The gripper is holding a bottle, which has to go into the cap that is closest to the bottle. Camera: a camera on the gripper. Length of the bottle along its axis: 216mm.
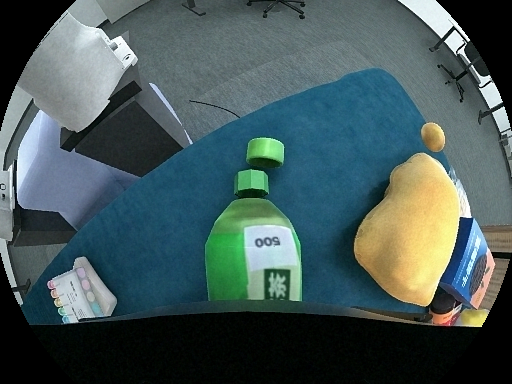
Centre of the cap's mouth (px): (264, 163)
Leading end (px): (251, 176)
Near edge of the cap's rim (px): (265, 157)
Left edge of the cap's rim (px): (248, 161)
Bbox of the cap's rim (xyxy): [248, 157, 281, 167]
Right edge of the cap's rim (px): (281, 165)
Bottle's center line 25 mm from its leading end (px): (251, 207)
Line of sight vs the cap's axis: 73°
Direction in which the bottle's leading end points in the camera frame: [-0.02, -0.95, 0.30]
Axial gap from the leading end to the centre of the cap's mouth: 14 mm
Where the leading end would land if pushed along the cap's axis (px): (253, 159)
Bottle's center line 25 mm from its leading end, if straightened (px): (247, 208)

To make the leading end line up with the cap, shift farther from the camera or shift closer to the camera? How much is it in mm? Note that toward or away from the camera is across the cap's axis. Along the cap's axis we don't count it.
Can't tell exactly from this view: probably between 2 mm closer and 10 mm farther. A closer look or another angle would help.

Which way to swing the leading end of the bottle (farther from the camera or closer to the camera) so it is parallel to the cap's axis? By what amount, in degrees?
10° closer

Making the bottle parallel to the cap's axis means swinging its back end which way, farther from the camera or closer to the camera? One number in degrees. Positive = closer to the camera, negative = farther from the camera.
-10

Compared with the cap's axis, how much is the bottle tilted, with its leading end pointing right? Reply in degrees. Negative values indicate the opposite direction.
-7

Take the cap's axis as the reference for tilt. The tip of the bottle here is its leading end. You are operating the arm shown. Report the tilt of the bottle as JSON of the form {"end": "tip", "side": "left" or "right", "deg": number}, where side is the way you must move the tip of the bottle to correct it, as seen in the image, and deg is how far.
{"end": "tip", "side": "right", "deg": 7}

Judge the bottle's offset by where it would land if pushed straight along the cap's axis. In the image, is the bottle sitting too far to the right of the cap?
No

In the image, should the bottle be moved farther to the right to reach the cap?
Yes
